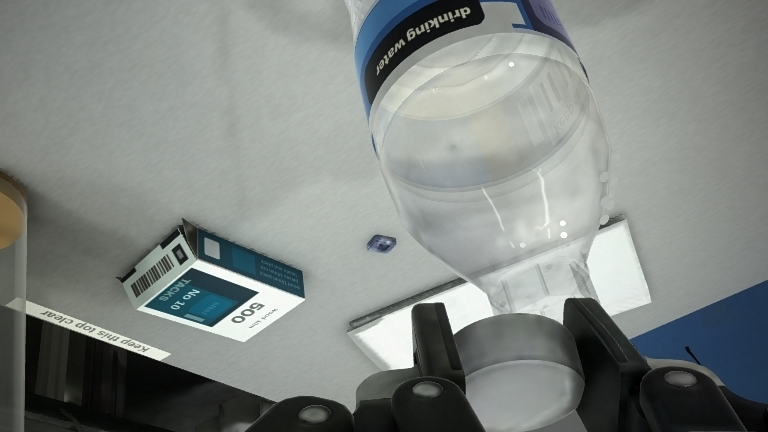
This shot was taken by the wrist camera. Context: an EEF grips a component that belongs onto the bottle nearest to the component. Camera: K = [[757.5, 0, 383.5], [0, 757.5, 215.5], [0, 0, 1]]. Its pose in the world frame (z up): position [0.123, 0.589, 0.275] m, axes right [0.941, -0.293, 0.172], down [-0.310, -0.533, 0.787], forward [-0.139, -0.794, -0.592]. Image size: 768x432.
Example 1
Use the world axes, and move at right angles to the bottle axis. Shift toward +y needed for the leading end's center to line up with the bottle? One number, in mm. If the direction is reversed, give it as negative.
-9.0
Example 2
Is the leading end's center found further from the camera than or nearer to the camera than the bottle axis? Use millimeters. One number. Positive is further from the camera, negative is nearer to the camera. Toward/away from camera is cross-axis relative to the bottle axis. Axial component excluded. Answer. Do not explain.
-8.9
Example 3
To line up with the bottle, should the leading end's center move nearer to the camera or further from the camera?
Further
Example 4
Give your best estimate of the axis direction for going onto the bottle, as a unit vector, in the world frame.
[0.00, 0.00, -1.00]
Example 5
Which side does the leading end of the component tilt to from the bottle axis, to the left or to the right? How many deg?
5° right
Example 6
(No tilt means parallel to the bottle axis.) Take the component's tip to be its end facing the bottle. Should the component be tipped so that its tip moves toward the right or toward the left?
Its tip should move toward the left.
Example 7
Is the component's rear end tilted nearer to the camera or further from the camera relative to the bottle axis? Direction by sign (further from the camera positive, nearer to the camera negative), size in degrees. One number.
-9
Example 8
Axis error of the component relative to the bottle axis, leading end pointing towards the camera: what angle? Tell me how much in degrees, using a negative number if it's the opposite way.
-9
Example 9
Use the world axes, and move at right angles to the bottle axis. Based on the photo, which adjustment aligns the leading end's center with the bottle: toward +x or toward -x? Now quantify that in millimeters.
11.4 mm +x
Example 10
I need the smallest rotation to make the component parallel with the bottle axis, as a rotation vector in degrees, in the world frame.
[9, 5, 0]
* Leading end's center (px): [506, 351]
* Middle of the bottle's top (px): [549, 318]
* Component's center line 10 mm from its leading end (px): [514, 392]
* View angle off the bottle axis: 64°
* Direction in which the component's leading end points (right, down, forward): [-0.05, -0.71, 0.70]
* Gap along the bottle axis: 9.1 mm
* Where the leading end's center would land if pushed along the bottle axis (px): [495, 315]
